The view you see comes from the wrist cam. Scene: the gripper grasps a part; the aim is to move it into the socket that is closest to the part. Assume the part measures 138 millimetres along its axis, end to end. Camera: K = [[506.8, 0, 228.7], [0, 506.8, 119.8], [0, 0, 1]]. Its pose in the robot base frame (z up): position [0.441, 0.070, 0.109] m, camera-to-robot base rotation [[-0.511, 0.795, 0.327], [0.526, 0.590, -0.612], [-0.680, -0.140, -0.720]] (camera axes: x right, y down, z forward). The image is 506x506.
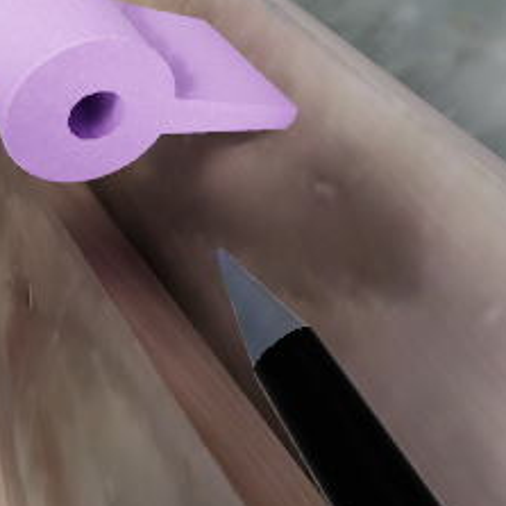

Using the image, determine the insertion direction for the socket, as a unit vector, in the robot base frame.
[0.00, -1.00, 0.00]
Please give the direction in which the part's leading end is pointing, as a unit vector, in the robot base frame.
[0.02, -1.00, -0.06]
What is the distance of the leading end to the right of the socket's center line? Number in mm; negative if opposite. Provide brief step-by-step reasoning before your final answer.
Leading end at [218, 250], socket at [97, 116]
Gap along the axis ≈ 28.6 mm
Pushed straight in, it lands at [123, 112]
Its miss has a component of 23.4 px right
Scale that way ≈ 6.71 px/mm
Offset = 23.4 / 6.71 = 3.5 mm
So: 3.5
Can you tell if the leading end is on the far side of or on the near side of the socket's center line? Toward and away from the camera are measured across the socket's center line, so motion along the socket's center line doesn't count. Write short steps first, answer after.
Leading end at [218, 250], socket at [97, 116]
Gap along the axis ≈ 28.6 mm
Pushed straight in, it lands at [123, 112]
Its miss has a component of 10.1 px to the far side
Scale that way ≈ 4.81 px/mm
Offset = 10.1 / 4.81 = 2.1 mm
So: Far side
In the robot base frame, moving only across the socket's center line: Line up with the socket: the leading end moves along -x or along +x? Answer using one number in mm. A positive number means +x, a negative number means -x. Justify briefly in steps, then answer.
Move right ≈ -3.5 mm, along [-0.79, 0.00, -0.62]
Move to the far side ≈ -2.1 mm, along [0.62, 0.00, -0.79]
x: -3.5 × -0.79 + -2.1 × 0.62 = 1.5 mm
So: 1.5
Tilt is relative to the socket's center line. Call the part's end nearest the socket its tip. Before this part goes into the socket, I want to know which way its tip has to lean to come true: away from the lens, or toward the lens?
Toward the lens
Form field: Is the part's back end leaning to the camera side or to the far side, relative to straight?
The back end leans 4° to the camera side.
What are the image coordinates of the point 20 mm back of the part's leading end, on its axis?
[321, 408]
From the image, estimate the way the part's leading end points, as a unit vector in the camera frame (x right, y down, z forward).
[-0.49, -0.56, 0.66]
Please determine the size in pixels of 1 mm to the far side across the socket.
4.9
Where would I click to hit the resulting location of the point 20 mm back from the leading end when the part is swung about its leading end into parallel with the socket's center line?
[325, 407]
